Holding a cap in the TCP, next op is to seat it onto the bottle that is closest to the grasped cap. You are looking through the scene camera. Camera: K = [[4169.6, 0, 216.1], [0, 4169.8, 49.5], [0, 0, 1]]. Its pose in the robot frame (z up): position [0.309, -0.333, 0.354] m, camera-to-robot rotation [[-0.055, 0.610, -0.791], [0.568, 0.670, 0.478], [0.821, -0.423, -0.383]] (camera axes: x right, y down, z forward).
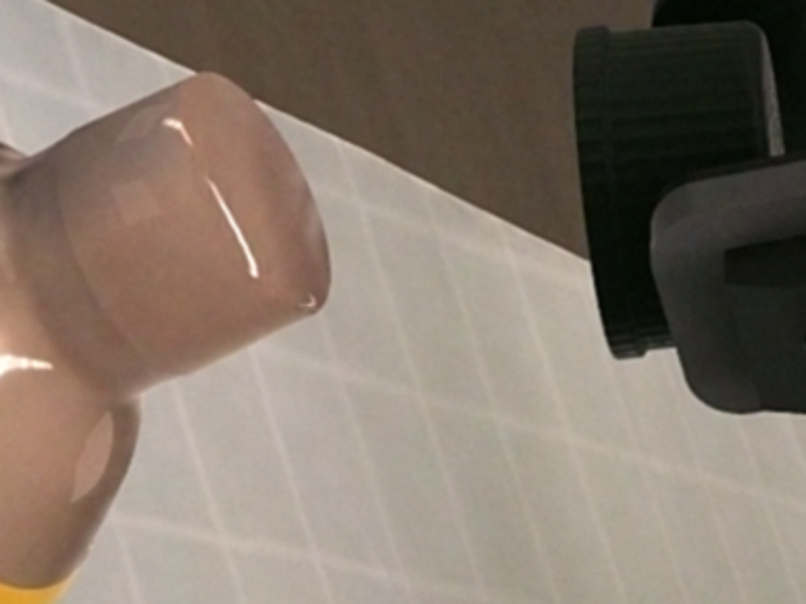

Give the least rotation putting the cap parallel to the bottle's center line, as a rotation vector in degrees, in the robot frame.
[23, -1, 0]
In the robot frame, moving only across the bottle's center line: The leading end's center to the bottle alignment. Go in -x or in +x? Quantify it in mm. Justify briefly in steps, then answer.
Move down in the image ≈ -13.8 mm, along [0.57, 0.82, 0.00]
Move away from the camera ≈ -6.1 mm, along [-0.82, 0.57, 0.00]
x: -13.8 × 0.57 + -6.1 × -0.82 = -2.9 mm
=> -x, 2.9 mm
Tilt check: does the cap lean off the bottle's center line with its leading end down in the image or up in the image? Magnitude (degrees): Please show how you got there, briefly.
Leading end at [596, 193]
10 mm back along its center line: [706, 182]
If it were straight, that would be at [691, 148]
The difference has a component of 37.1 px down in the image
At about 11.05 px/mm, that's 37.1 / 11.05 = 3.4 mm
Its rear end leans asin(3.4 / 10) = 20° that way, so its leading end points up in the image
=> up, 20°
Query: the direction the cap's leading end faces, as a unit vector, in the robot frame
[-0.02, -0.39, -0.92]
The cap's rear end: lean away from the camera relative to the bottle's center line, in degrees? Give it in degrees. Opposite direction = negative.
13
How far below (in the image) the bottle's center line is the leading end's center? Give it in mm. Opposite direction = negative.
13.8
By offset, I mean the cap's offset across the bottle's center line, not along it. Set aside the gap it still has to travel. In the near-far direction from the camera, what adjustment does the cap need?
Move it nearer the camera.
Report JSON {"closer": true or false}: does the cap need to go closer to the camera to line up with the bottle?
{"closer": true}
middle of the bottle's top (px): [256, 193]
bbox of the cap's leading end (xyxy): [572, 27, 620, 359]
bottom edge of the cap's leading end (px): [616, 359]
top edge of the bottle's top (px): [197, 71]
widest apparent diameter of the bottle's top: 267 px
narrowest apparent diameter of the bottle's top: 103 px
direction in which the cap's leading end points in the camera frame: [-0.98, 0.11, 0.18]
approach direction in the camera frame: [-0.82, 0.42, 0.38]
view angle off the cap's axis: 85°
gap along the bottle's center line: 27.8 mm
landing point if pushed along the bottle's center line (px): [343, 314]
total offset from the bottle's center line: 15.1 mm
